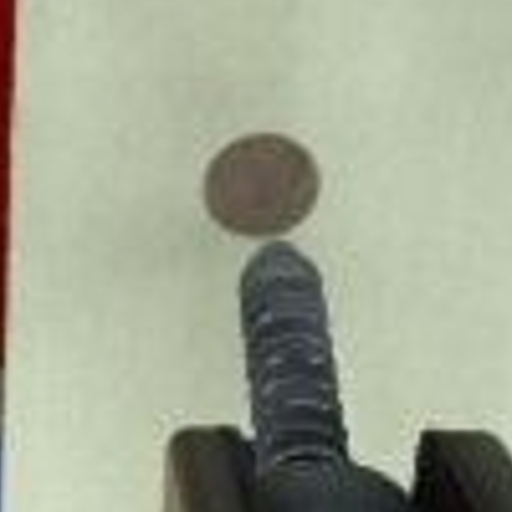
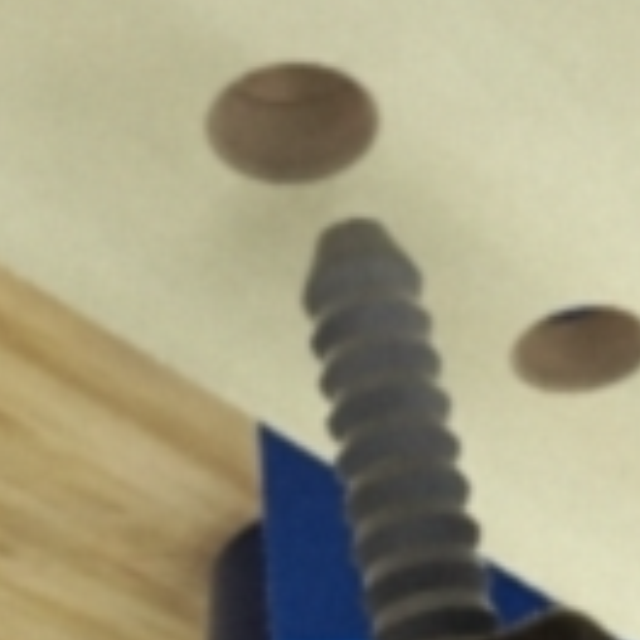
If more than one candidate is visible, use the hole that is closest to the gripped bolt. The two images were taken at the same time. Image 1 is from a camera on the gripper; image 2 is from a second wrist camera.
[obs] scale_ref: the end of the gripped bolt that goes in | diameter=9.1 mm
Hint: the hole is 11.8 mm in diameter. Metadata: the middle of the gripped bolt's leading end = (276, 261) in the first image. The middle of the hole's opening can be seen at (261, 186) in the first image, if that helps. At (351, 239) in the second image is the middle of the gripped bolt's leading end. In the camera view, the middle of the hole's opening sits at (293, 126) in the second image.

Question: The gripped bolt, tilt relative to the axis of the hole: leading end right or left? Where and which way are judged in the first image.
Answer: Right

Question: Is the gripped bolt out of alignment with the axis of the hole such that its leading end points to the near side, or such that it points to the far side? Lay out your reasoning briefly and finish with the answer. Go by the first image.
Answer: If it were straight, the gripped bolt would be seen about 29° from end-on
It's seen about 38° from end-on
Its tail end leans 38 - 29 = 9° to the far side, so its leading end points to the near side
Answer: Near side

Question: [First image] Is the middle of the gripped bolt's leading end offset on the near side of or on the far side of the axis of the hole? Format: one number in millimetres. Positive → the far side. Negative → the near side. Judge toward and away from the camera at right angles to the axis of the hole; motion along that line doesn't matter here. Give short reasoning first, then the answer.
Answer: The first image: leading end at (276, 261), hole at (261, 186)
The second image: leading end at (351, 239), hole at (293, 126)
Let g be the gap along the axis, d the offset away from the first image's camera, and s the offset to the right in the first image
s ≈ 0.1 mm
In the first image it looks 8.3 mm out along the axis: 0.45 g + 0.89 d = 8.3
In the second image it looks 8.7 mm out along the axis: 0.73 g + 0.42 d - 0.55 s = 8.7
Solving: g = 9.3 mm, d = 4.6 mm
Answer: 4.6
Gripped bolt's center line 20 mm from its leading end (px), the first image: (292, 380)
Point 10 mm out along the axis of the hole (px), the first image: (269, 228)
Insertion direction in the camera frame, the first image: [0.05, -0.55, 0.84]
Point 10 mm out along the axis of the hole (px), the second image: (301, 226)
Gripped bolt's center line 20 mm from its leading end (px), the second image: (401, 475)
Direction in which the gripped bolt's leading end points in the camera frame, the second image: [-0.19, -0.88, 0.44]
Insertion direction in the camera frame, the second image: [-0.10, -0.83, 0.55]
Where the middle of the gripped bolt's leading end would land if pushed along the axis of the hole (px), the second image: (342, 146)
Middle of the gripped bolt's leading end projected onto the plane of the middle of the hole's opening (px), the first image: (268, 221)

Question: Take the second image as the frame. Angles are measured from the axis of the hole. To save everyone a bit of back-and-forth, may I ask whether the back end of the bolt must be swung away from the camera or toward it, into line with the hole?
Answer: Toward

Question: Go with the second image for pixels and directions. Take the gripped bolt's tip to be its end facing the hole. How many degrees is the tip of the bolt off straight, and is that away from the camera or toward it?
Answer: 7°, toward the camera

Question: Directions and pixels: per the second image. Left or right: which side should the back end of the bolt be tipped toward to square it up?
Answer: Left

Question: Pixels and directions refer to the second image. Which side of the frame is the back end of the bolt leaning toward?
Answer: Right
